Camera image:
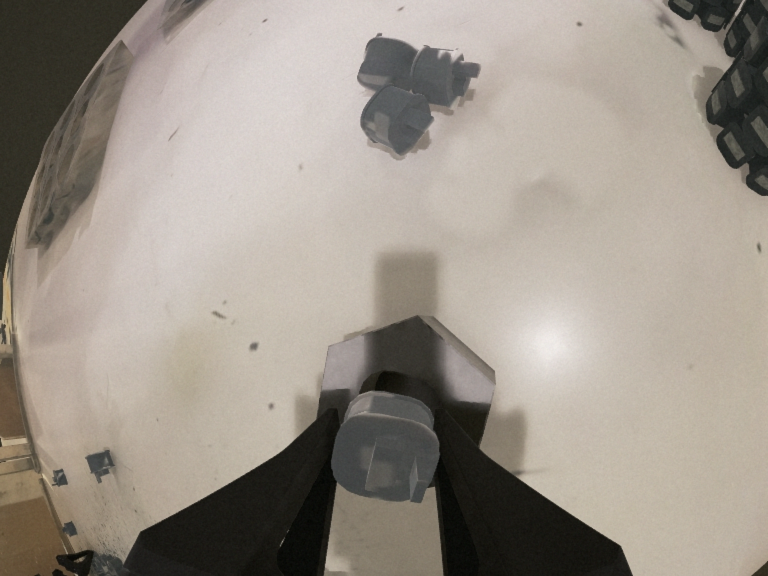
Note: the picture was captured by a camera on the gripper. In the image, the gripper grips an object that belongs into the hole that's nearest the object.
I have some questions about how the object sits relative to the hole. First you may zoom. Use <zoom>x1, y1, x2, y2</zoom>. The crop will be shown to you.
<zoom>280, 320, 470, 510</zoom>
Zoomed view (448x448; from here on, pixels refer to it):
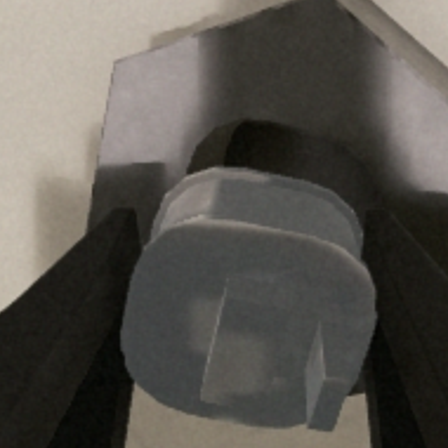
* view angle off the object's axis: 27.0 degrees
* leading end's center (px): (252, 266)
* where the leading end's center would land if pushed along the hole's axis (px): (274, 244)
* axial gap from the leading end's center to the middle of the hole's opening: 11.7 mm
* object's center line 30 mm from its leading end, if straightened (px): (171, 343)

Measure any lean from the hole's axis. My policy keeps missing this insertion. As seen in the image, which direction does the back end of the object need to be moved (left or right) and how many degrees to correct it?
Left, 15.6 degrees

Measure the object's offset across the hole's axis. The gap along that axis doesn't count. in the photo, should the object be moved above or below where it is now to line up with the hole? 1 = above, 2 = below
1

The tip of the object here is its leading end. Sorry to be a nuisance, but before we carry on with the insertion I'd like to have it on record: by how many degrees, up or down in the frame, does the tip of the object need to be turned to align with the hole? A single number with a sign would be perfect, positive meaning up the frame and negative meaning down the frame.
-7.7°

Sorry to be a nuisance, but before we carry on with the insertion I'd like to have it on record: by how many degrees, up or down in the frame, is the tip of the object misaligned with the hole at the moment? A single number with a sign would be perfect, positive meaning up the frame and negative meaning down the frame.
+7.7°
